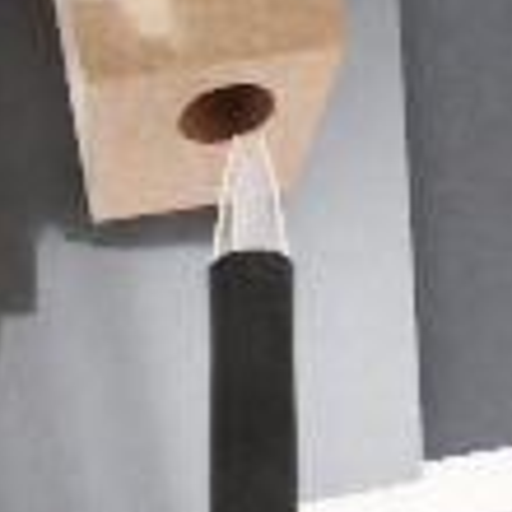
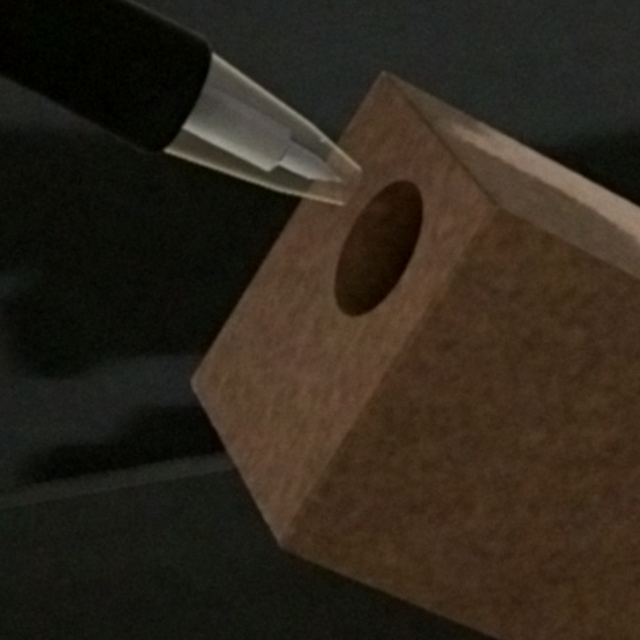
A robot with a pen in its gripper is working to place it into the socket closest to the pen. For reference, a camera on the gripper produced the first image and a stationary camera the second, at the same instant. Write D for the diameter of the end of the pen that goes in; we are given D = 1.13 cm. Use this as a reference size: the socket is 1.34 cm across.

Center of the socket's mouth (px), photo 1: (226, 115)
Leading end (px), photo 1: (248, 138)
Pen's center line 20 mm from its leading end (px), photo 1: (250, 288)
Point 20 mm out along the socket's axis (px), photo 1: (253, 254)
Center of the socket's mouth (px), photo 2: (378, 248)
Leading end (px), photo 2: (351, 186)
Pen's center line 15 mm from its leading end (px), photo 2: (203, 110)
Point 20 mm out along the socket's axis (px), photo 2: (193, 157)
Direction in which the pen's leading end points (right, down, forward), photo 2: [0.83, 0.41, 0.38]
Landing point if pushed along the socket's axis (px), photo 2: (406, 214)
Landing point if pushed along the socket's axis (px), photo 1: (239, 94)

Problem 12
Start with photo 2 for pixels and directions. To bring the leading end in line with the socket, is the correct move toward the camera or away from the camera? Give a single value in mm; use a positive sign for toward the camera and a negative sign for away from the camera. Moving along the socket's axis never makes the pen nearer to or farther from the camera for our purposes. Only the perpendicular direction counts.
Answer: -2.2

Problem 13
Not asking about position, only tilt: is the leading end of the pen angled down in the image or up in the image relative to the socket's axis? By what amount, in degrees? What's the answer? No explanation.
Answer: Down, 1 degree

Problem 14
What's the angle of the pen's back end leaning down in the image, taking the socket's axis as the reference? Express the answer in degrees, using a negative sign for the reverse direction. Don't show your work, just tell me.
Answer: -1

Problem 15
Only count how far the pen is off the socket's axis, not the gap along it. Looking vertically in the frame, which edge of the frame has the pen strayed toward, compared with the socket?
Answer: The top edge

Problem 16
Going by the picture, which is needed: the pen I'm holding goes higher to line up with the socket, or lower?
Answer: lower

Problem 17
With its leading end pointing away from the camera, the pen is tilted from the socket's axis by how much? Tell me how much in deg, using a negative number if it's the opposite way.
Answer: -10

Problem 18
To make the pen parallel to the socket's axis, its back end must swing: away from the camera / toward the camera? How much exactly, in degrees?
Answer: Toward, 10 degrees
